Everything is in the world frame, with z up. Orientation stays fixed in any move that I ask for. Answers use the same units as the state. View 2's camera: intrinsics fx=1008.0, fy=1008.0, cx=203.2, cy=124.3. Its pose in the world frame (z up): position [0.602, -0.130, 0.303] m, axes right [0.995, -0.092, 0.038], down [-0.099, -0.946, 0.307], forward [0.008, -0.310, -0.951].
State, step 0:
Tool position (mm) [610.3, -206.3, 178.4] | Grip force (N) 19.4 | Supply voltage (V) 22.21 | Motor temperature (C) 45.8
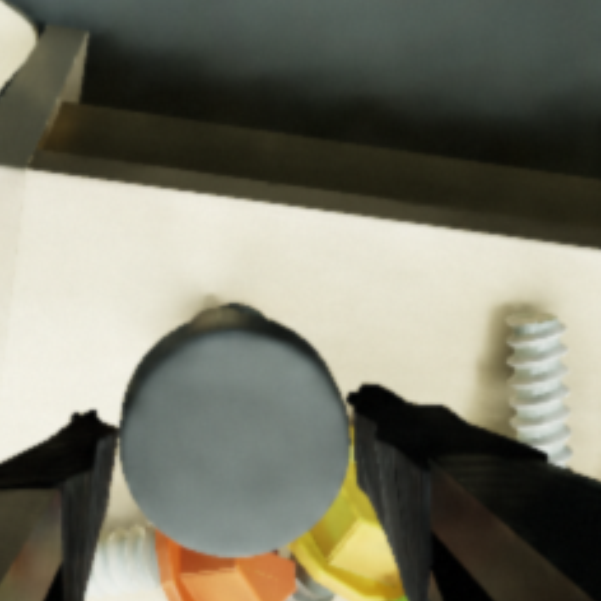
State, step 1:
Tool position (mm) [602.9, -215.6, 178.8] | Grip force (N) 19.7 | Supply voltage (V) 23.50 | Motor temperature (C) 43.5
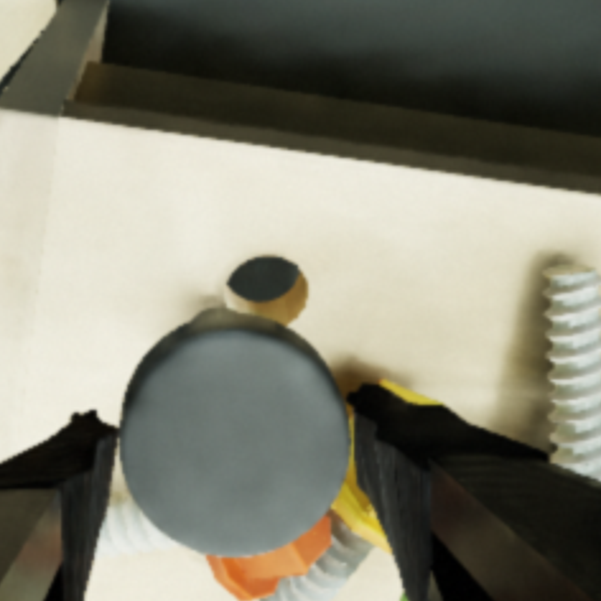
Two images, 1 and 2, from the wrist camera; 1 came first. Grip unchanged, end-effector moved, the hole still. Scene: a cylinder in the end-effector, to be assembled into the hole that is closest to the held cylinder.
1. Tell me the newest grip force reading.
19.7 N

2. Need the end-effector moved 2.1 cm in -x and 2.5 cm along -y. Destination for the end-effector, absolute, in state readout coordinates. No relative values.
[581.9, -240.6, 178.8]
